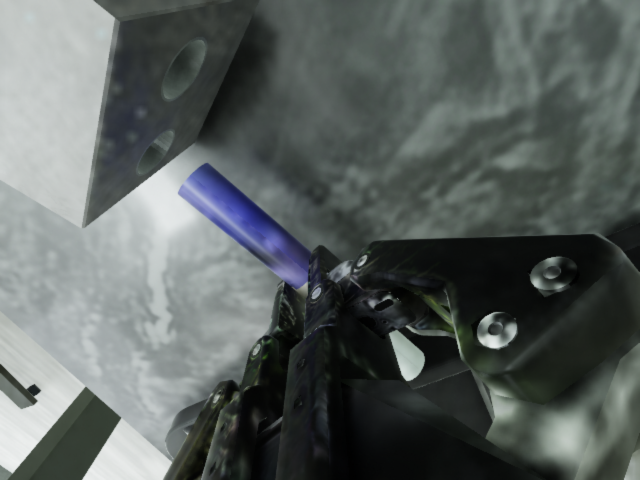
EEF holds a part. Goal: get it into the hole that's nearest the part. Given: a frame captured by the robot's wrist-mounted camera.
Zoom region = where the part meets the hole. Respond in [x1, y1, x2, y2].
[60, 70, 320, 330]
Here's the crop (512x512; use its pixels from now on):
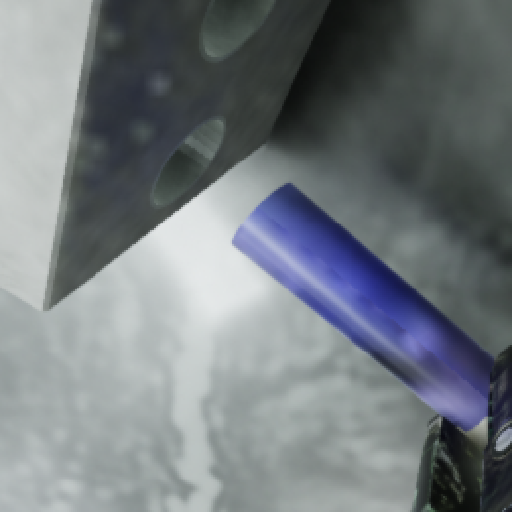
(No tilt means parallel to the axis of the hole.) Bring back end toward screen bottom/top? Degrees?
Toward screen top, 4°
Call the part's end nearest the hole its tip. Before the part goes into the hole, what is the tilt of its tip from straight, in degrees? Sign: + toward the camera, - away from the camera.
-4°
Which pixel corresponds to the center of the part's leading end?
(261, 213)
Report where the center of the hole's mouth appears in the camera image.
(189, 162)
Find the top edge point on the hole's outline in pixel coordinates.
(222, 121)
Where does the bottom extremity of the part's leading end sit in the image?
(232, 245)
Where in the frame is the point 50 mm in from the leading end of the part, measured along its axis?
(446, 363)
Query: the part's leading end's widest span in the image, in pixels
86 px
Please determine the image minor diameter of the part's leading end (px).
23 px
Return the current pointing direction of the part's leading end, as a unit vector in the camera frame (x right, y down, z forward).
[-0.75, -0.64, -0.18]
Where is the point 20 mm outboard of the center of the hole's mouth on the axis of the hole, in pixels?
(276, 224)
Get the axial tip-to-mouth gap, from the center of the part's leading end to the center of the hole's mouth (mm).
16.3 mm
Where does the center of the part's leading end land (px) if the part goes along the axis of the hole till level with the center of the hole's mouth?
(189, 162)
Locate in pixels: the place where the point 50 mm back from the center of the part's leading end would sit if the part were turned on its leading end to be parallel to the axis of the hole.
(453, 350)
